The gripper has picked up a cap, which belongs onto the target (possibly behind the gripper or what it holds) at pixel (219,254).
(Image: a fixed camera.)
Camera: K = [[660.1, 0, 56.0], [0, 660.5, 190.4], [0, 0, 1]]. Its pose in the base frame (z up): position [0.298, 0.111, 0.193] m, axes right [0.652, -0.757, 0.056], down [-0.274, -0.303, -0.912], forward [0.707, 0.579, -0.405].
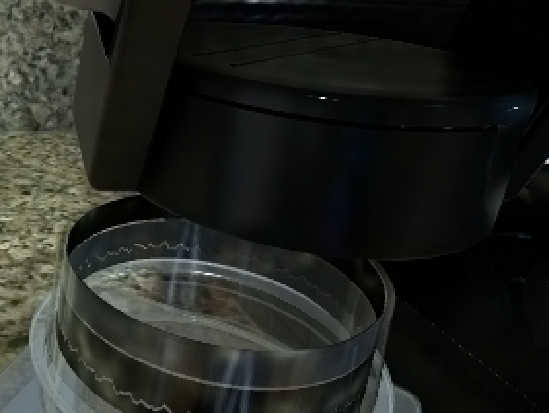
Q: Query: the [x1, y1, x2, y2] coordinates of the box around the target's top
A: [57, 188, 395, 358]
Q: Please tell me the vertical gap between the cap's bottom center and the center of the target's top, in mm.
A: 9.9 mm
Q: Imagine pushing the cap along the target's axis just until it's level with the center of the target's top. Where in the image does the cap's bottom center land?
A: (277, 233)
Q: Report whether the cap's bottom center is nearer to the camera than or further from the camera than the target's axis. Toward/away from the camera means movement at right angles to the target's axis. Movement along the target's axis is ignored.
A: Further
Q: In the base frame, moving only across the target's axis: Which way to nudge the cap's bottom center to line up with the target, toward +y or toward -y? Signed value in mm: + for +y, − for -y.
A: +3.2
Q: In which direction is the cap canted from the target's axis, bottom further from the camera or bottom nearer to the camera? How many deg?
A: Nearer, 1°
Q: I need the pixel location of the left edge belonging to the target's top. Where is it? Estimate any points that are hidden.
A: (65, 222)
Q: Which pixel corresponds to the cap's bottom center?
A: (289, 176)
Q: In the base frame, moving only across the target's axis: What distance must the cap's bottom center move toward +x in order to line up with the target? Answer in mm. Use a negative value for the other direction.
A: -13.5
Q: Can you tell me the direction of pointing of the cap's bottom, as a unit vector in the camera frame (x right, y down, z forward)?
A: [-0.06, 0.92, 0.38]
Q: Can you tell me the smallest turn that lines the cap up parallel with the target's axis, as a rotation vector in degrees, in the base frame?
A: [1, -1, 0]
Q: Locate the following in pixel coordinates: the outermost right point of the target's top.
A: (397, 292)
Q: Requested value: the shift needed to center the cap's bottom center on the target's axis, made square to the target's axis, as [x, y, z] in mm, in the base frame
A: [-13.5, 3.2, 0.0]
